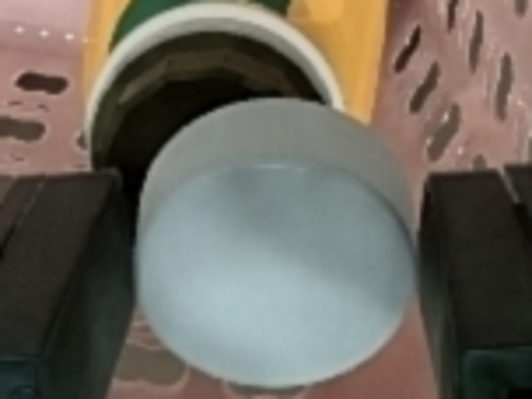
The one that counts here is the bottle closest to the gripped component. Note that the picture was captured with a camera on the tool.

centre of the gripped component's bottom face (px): (277, 212)
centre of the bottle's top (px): (207, 175)
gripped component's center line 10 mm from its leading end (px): (275, 265)
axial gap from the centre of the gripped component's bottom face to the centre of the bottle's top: 6 mm
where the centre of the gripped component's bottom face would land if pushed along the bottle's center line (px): (279, 192)
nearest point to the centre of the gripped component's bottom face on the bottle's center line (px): (202, 194)
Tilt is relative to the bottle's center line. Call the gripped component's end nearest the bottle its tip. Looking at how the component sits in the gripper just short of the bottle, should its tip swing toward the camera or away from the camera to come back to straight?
Its tip should swing 13° away from the camera.
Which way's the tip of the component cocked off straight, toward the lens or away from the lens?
Toward
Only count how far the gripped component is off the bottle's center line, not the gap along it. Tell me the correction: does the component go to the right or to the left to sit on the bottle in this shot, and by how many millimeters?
To the left, 11 millimeters
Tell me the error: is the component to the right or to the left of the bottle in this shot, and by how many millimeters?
To the right, 11 millimeters
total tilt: 13°
